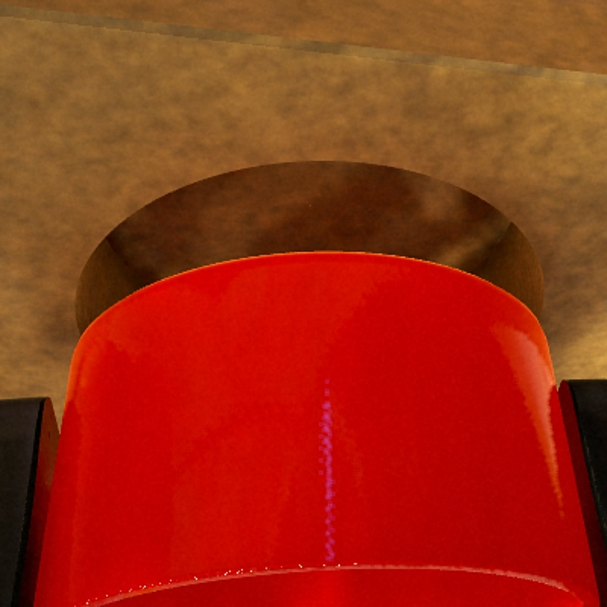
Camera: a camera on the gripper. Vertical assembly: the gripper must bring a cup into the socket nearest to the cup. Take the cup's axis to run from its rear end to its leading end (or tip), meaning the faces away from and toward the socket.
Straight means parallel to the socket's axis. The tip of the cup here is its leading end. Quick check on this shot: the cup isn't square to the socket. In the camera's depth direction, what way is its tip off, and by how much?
Toward the camera, 8.8°

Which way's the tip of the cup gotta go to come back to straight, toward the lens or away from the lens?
Away

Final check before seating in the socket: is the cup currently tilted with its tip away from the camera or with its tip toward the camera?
It is tilted with its tip 8.8° toward the camera.
